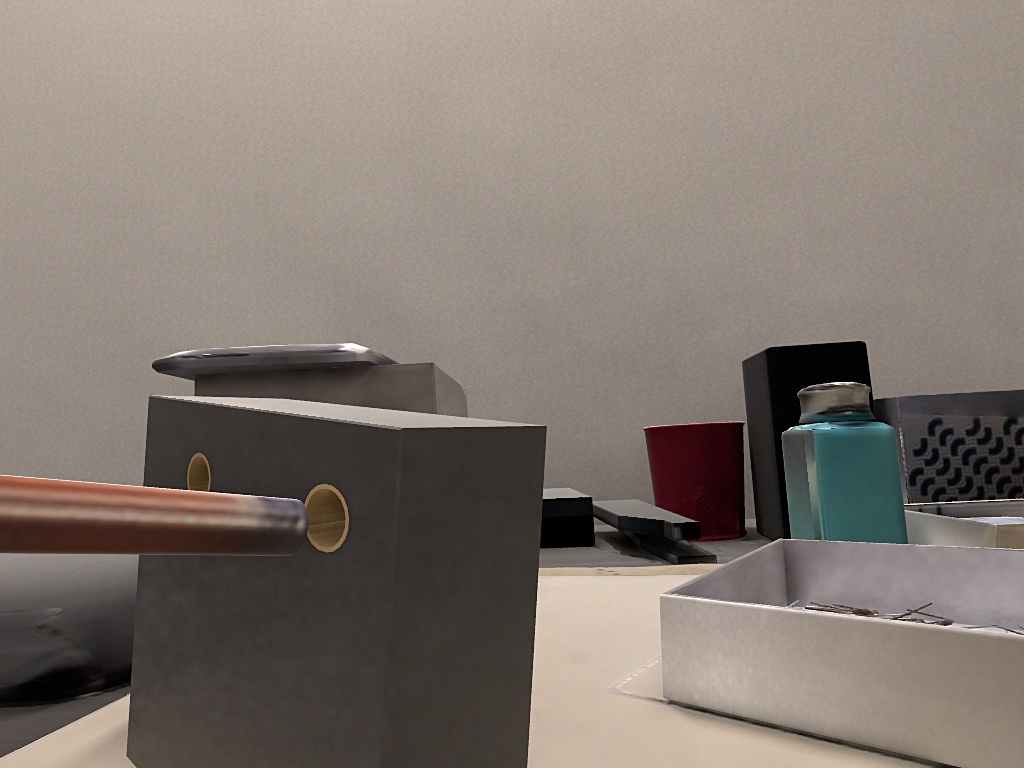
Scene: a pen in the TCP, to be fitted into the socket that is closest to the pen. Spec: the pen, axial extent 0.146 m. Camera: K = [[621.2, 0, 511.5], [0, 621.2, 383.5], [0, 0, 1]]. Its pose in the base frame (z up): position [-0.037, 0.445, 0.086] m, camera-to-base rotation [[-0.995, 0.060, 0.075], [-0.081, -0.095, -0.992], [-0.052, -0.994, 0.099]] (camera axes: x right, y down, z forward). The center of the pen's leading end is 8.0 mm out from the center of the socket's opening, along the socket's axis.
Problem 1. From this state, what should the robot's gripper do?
Tilt the pen's tail end 10° toward the bottom of the picture, pivoting on its leading end. Shift the pen 0.8 mm toward the top of the picture and 3.2 mm away from the viewer. Then guide it straight in.
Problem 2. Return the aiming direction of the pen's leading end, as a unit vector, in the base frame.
[-0.57, -0.80, -0.17]
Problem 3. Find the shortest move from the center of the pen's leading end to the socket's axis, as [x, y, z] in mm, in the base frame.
[2.7, -1.9, 0.4]
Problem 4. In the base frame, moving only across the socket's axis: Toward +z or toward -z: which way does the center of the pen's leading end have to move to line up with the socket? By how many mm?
0.4 mm +z
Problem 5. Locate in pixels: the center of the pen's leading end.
(292, 527)
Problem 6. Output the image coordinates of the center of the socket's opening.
(324, 517)
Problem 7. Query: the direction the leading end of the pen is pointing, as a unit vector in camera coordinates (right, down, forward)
[0.64, 0.21, 0.74]
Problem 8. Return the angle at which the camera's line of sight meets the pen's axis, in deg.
59
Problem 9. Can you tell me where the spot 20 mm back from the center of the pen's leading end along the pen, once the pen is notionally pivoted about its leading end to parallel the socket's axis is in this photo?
(153, 547)
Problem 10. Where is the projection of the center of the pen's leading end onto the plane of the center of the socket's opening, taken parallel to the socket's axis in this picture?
(336, 520)
